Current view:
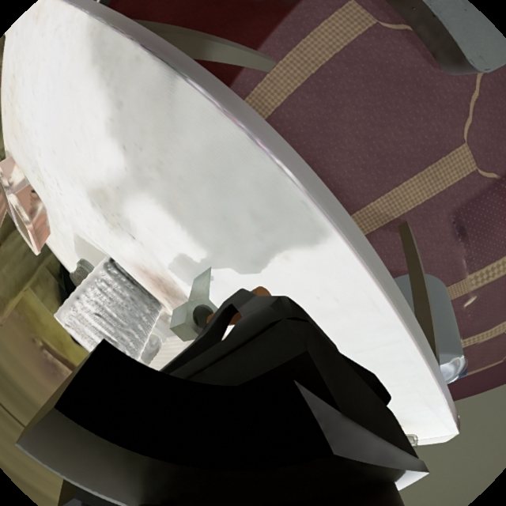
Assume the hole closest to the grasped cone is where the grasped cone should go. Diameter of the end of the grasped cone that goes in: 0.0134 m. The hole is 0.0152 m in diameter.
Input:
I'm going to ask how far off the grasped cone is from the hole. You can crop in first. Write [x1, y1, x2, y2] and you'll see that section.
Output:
[160, 270, 260, 370]
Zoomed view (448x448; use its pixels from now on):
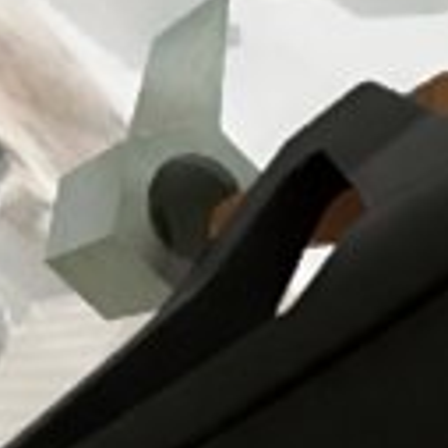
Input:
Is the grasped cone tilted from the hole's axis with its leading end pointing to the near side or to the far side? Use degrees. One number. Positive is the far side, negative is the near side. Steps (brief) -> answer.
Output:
Leading end at (226, 233)
20 mm back along its center line: (340, 193)
If it were straight, that would be at (309, 204)
The difference has a component of 36.1 px to the far side
At about 6.78 px/mm, that's 36.1 / 6.78 = 5.3 mm
Its back end leans asin(5.3 / 20) = 15° that way, so its leading end points to the near side
So: -15
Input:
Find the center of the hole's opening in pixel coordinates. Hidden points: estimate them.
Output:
(197, 207)
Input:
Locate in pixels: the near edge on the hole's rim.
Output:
(150, 224)
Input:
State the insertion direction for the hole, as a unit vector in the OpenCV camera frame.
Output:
[-0.63, 0.40, 0.67]
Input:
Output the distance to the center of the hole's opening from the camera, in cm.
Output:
14.1 cm
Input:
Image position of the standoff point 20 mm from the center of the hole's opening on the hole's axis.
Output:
(274, 177)
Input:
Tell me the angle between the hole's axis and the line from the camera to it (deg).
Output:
30
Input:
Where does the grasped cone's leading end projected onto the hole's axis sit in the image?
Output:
(215, 200)
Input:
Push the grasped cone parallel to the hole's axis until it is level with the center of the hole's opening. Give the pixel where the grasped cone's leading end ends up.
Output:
(208, 239)
